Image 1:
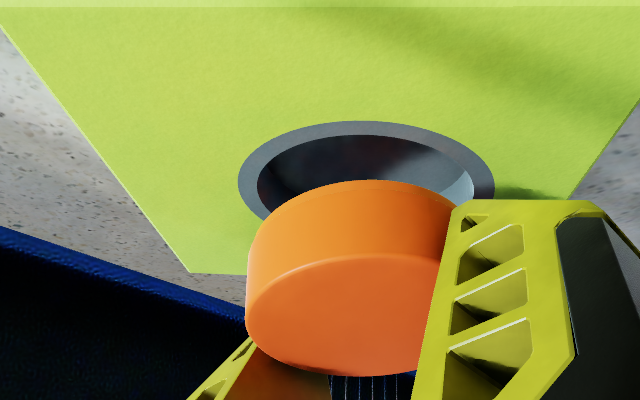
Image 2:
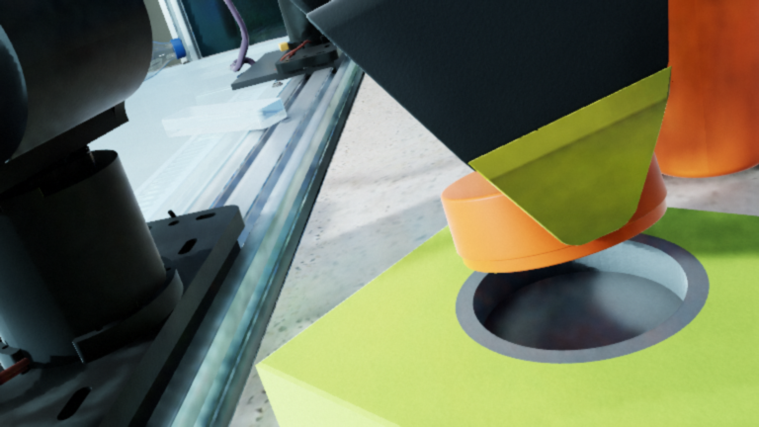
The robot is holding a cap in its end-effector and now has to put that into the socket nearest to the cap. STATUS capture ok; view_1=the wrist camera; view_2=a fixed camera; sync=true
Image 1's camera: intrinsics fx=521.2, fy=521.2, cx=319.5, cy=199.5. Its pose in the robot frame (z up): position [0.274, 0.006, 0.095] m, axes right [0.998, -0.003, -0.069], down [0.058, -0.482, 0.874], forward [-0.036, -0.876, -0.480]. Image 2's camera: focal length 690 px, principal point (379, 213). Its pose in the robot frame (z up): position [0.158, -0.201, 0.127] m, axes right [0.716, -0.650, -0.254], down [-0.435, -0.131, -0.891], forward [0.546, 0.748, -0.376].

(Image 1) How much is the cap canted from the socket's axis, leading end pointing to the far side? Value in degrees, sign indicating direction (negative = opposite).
12

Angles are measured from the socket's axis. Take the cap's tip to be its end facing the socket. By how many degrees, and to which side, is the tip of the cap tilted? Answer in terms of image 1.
5° to the left

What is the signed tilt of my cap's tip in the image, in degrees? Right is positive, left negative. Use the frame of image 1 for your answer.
-5°

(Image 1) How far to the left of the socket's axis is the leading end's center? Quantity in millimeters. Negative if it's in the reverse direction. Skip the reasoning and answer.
-0.3

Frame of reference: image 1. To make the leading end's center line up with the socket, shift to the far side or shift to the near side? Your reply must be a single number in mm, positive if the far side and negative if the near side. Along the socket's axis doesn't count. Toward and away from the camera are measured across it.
1.4

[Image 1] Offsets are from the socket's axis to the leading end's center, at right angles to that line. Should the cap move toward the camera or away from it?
away

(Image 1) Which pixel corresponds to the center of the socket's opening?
(363, 197)

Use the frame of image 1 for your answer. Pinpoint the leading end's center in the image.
(362, 254)

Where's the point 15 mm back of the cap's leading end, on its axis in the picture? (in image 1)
(367, 313)

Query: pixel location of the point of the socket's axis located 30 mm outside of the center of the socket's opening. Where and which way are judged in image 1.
(359, 318)

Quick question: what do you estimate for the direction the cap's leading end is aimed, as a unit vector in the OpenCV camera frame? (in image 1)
[-0.01, -0.75, 0.66]

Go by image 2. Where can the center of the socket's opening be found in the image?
(574, 287)

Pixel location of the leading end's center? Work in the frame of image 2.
(561, 231)

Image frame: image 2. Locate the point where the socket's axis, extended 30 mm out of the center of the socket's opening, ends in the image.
(556, 179)

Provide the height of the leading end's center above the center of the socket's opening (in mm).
15.6 mm

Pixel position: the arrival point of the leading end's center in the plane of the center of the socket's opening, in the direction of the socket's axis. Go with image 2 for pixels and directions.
(570, 285)

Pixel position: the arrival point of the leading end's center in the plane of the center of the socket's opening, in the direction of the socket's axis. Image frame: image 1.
(364, 195)

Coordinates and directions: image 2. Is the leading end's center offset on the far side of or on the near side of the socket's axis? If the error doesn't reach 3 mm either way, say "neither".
neither

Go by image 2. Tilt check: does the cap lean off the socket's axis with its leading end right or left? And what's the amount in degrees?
Right, 7°

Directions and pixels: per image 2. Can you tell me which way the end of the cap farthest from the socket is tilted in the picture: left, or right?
Left
